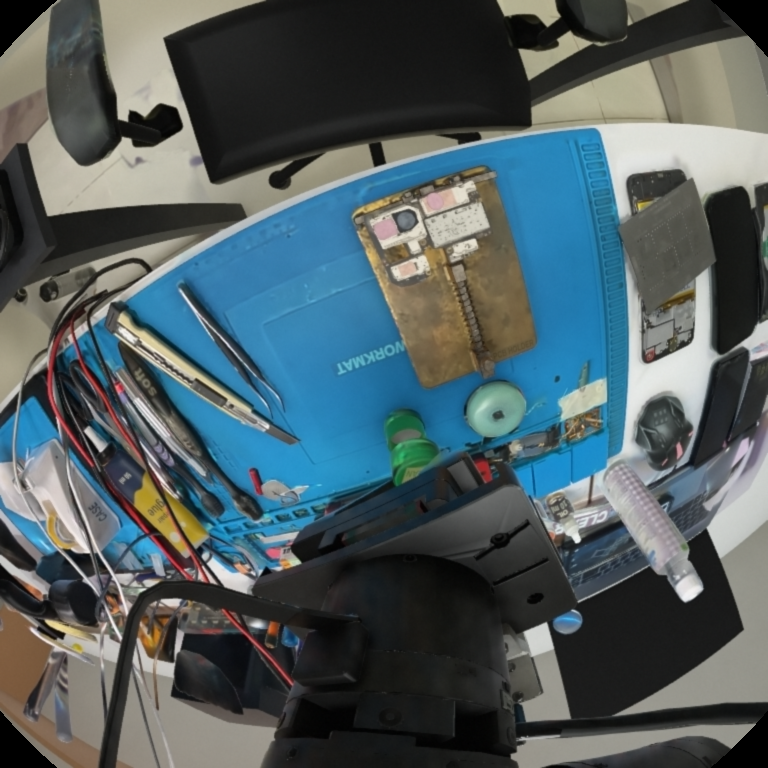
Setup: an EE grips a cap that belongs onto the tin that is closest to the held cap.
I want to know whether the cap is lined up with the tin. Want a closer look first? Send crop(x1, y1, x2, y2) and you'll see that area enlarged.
crop(340, 380, 480, 520)
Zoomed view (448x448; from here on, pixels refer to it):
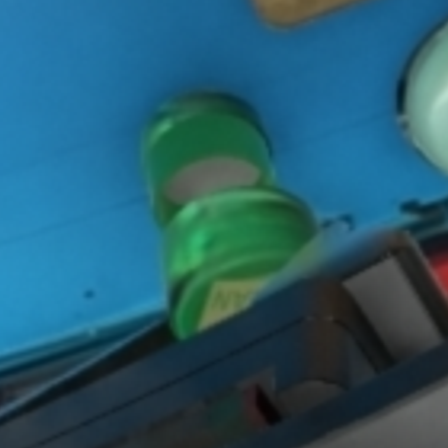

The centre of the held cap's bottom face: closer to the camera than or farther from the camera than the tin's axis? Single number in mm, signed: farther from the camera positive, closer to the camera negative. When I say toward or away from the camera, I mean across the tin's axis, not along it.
-8.5

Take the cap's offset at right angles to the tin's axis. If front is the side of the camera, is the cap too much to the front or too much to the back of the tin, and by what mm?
Too much to the front, 8.5 mm.

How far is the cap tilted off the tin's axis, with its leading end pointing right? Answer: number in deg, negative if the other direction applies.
-0.1

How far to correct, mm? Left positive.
2.8 mm

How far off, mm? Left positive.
-2.8 mm

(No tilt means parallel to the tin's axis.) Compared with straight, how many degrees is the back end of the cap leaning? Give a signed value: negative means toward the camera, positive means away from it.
+4.2°

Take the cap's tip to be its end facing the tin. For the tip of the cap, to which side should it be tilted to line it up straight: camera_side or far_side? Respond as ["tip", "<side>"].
["tip", "far_side"]

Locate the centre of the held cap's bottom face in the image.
(240, 246)

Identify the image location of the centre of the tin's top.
(216, 203)

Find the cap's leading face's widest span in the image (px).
164

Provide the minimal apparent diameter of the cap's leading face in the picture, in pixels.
114

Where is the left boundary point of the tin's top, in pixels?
(152, 217)

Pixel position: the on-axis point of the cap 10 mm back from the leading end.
(249, 285)

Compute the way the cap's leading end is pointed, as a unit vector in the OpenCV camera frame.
[-0.09, -0.53, 0.84]

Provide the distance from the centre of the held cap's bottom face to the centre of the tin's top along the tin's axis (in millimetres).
24.3

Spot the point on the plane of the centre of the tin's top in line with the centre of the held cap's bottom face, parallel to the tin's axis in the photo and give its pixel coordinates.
(222, 168)

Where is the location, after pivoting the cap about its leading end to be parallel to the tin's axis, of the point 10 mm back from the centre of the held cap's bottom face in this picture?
(248, 283)

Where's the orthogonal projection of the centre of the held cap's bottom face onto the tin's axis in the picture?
(232, 283)
